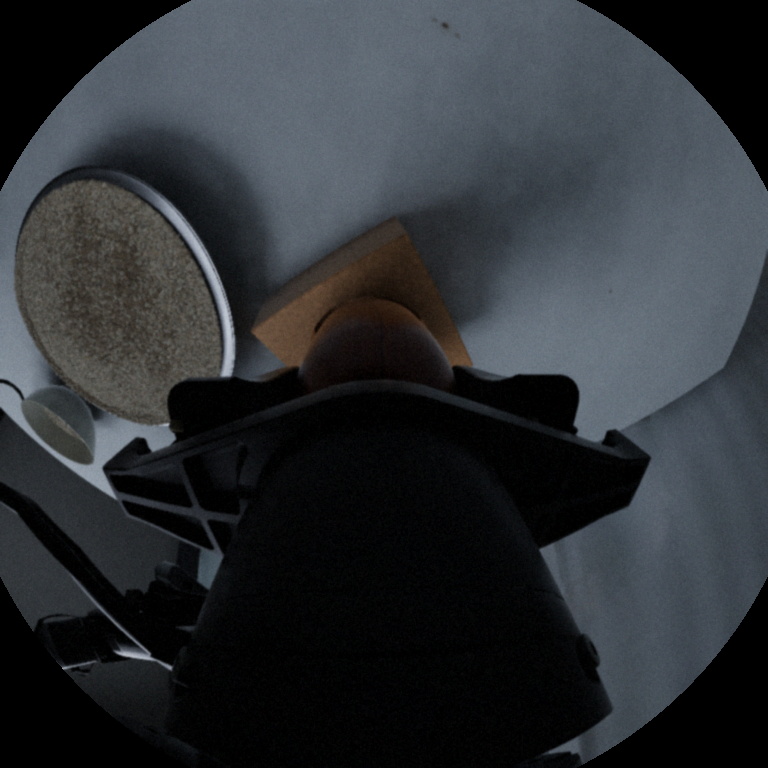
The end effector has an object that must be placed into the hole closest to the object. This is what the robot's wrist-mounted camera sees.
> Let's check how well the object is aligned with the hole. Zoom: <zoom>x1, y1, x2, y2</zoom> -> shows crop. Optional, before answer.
<zoom>250, 210, 500, 460</zoom>
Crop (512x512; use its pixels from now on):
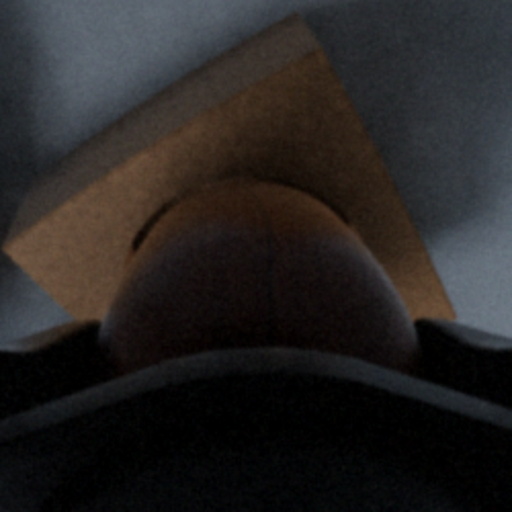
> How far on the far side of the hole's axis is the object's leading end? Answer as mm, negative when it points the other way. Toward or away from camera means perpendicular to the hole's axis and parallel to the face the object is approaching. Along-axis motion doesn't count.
-8.0
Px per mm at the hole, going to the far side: 2.6
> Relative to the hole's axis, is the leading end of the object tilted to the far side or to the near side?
Far side
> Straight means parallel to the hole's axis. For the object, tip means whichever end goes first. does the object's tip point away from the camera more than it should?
yes
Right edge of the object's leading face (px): [358, 271]
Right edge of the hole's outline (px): [367, 273]
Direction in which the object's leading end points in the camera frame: [-0.08, -0.64, 0.76]
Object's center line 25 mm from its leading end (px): [253, 336]
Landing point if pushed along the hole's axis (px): [246, 264]
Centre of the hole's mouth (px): [246, 285]
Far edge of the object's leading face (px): [257, 365]
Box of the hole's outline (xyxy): [123, 176, 366, 371]
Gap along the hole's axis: 8.4 mm
